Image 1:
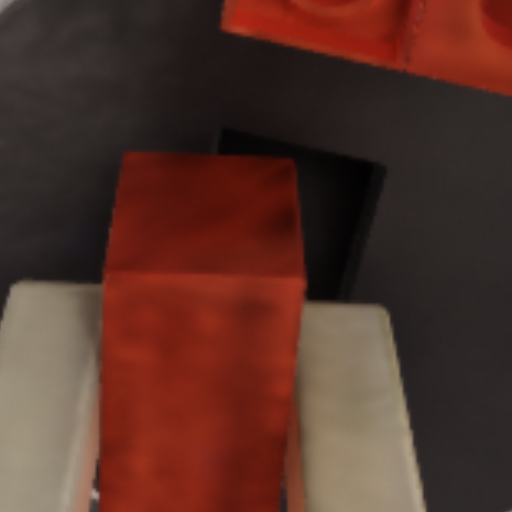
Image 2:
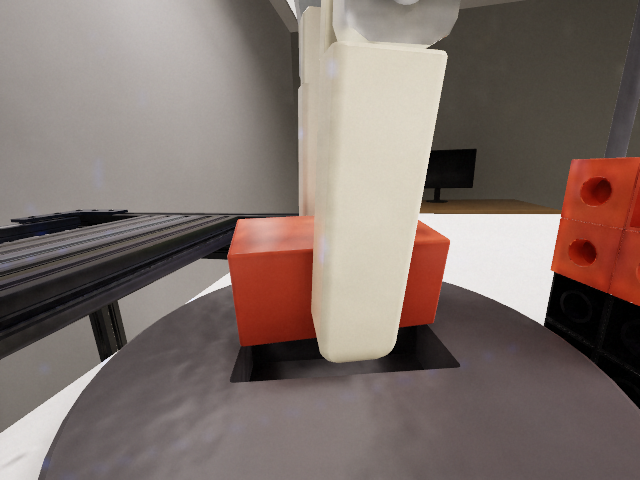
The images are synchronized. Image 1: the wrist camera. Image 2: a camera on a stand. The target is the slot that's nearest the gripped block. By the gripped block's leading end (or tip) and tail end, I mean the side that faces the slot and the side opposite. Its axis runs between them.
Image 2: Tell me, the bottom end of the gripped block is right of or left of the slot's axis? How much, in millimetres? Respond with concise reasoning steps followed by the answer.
Leading end at (332, 307), slot at (340, 340)
Gap along the axis ≈ 5.6 mm
Pushed straight in, it lands at (332, 321)
Its miss has a component of 6.9 px left
Scale that way ≈ 3.03 px/mm
Offset = 6.9 / 3.03 = 2.3 mm
Answer: 2.3 mm left
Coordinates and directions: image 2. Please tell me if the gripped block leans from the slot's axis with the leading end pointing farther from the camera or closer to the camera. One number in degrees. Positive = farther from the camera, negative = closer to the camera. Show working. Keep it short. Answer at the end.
If it were straight, the gripped block would be seen about 62° from end-on
It's seen about 53° from end-on
Its tail end leans 62 - 53 = 9° closer to the camera, so its leading end points farther from the camera
Answer: 9
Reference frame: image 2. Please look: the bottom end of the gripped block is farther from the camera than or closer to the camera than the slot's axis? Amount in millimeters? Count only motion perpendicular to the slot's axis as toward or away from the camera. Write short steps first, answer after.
Image 2: leading end at (332, 307), slot at (340, 340)
Image 1: leading end at (199, 296), slot at (268, 285)
Let g be the gap along the axis, d the offset away from image 2's camera, and s the offset to the right in image 2
s ≈ -2.3 mm
In image 2 it looks 11.0 mm out along the axis: 0.82 g + 0.57 d + 0.01 s = 11.0
In image 1 it looks -11.4 mm across the axis (right is positive): -0.99 d + 0.16 s = -11.4
Solving: g = 5.7 mm, d = 11.1 mm
Answer: 11.1 mm farther
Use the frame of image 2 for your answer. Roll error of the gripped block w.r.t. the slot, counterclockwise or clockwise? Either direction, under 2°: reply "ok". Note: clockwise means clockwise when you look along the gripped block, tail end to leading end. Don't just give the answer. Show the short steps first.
Across its leading end, its midline runs from (243, 316) to (413, 298)
Matched to the slot, that would run from (244, 310) to (417, 304)
So it's rolled about 6° counterclockwise
Answer: Counterclockwise
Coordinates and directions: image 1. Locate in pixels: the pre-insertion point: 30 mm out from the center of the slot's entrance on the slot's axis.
(244, 421)
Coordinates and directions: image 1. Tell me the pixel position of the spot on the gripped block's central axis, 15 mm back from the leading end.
(197, 362)
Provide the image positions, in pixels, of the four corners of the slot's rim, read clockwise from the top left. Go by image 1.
(217, 125), (388, 165), (313, 426), (164, 388)
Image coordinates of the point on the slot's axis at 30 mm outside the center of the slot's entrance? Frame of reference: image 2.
(339, 248)
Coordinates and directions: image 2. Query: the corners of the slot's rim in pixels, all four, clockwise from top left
(249, 321), (417, 311), (462, 367), (227, 383)
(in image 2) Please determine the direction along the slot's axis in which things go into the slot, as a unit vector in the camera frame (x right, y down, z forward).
[0.03, 0.97, 0.25]
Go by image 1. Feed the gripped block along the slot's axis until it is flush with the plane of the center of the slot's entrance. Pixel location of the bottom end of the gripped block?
(205, 274)
